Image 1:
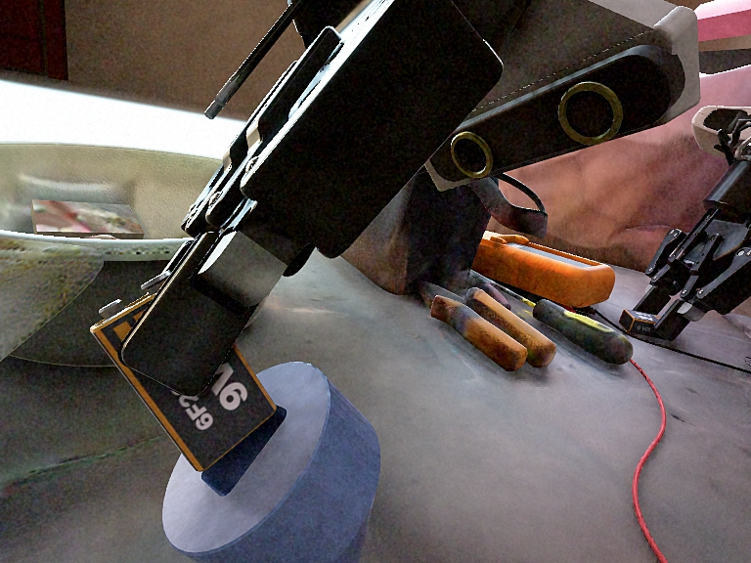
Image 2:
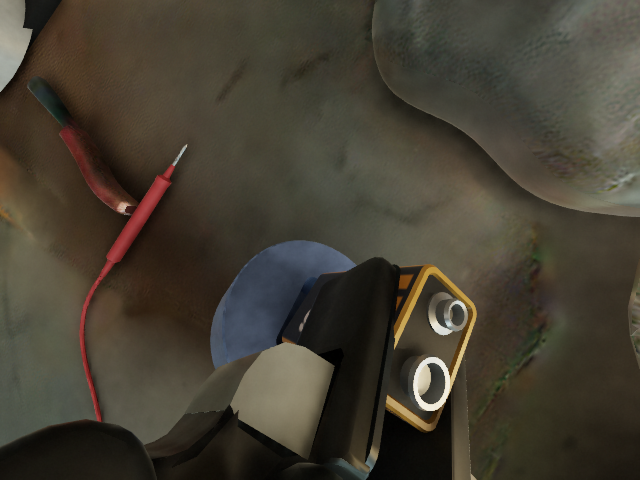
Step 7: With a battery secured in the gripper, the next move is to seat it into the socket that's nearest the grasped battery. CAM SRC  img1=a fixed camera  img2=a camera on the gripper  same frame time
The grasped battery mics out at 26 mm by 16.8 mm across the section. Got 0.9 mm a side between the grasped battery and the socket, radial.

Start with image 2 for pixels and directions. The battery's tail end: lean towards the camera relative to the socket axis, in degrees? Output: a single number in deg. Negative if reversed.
6

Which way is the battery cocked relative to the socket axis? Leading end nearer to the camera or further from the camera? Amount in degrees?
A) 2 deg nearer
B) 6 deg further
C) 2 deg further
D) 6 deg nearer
B
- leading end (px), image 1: (232, 434)
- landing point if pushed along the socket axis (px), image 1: (245, 443)

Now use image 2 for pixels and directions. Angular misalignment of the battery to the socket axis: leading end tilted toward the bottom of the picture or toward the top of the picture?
up
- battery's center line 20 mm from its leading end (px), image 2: (355, 325)

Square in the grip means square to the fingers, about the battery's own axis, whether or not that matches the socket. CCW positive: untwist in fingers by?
-2°

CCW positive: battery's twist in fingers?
+2°
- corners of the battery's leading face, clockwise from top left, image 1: (185, 458), (259, 399), (280, 409), (200, 476)
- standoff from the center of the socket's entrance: 5.2 mm
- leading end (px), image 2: (320, 317)
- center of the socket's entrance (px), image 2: (315, 320)
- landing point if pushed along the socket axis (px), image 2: (313, 320)
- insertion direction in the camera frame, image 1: [0.53, 0.70, 0.48]
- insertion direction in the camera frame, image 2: [-0.44, 0.41, 0.80]
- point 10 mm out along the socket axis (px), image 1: (220, 424)
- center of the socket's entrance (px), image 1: (243, 443)

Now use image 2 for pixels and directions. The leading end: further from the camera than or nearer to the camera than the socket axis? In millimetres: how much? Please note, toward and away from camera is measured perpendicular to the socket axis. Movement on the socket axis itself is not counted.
0.4 mm nearer

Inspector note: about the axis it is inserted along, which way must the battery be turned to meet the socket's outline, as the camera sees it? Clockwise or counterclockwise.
counterclockwise

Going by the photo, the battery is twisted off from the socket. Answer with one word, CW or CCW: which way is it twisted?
CW
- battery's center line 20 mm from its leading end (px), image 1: (193, 377)
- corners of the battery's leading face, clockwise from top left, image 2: (322, 269), (358, 298), (318, 369), (277, 340)
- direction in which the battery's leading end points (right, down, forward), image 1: [0.46, 0.85, 0.26]

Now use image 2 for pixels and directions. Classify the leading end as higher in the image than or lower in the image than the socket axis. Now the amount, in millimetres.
0.3 mm higher
